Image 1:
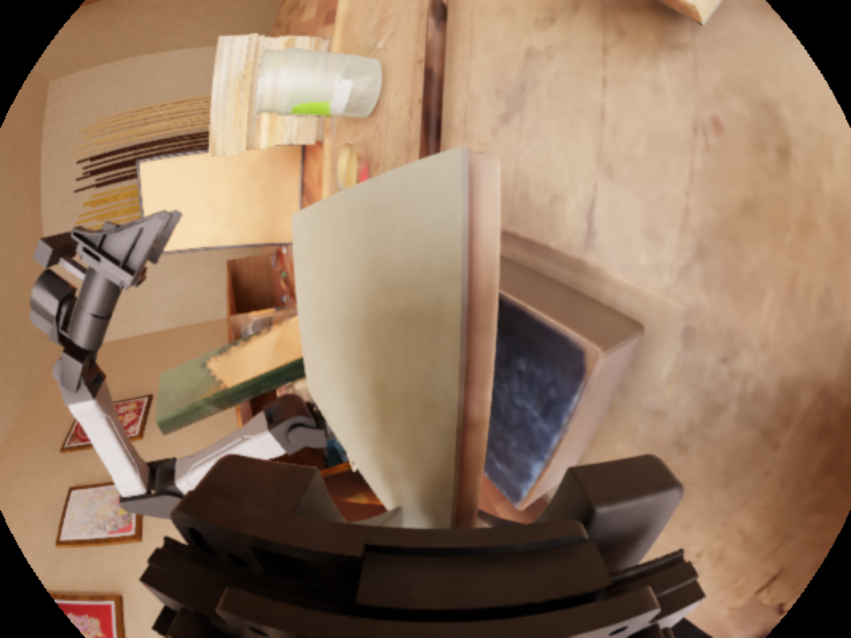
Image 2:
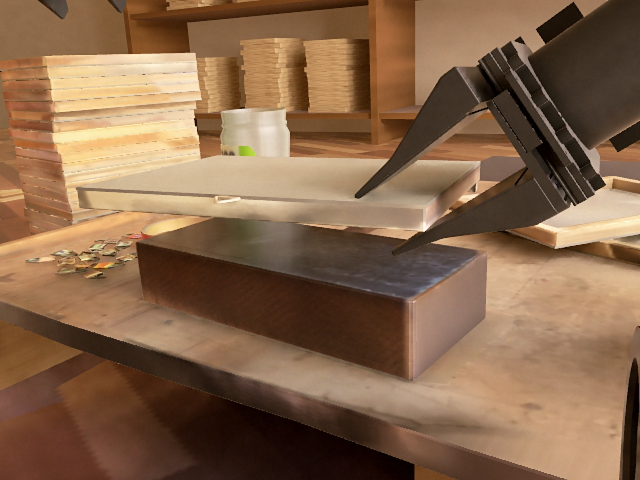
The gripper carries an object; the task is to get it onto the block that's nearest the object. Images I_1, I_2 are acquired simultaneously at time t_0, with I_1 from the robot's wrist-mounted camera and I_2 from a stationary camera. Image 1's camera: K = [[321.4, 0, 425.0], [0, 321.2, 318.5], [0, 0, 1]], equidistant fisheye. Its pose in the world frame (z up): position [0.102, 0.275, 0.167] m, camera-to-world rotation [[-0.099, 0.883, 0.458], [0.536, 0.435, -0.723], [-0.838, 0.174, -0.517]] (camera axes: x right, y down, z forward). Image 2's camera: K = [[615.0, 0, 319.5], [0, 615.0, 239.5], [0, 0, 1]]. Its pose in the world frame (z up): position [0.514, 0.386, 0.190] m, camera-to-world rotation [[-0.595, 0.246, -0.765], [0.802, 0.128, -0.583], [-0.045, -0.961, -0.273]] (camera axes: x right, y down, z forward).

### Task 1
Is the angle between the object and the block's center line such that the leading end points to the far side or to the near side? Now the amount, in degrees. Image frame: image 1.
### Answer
far side, 1°
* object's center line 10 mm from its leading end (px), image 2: [292, 178]
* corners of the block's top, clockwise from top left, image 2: [130, 242], [228, 213], [489, 250], [413, 301]
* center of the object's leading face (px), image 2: [293, 193]

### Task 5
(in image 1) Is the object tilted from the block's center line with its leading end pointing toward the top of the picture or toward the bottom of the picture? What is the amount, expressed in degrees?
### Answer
down, 1°
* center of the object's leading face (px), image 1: [356, 340]
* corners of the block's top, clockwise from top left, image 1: [348, 214], [605, 352], [520, 513], [347, 318]

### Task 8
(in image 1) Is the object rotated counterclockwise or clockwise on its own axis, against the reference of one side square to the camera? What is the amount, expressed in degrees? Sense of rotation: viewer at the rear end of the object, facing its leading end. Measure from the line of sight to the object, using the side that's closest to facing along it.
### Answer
clockwise, 20°
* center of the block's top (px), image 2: [297, 246]
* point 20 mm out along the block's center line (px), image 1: [383, 333]

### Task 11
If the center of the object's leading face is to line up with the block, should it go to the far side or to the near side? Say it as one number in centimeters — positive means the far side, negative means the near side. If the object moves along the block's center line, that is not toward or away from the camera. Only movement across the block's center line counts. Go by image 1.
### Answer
-0.09

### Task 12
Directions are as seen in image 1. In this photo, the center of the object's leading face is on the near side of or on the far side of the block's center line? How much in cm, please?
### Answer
far side, 0.09 cm

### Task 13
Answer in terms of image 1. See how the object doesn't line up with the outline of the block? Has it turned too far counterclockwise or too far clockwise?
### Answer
counterclockwise

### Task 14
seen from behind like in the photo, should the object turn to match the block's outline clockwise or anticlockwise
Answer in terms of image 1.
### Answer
clockwise
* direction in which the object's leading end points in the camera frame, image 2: [0.03, 0.97, 0.25]
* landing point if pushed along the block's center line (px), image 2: [296, 246]
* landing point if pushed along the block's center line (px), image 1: [411, 328]
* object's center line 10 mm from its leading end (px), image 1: [339, 343]
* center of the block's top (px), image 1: [411, 327]

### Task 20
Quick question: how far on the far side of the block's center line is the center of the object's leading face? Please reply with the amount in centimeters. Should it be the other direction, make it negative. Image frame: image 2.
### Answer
-0.05
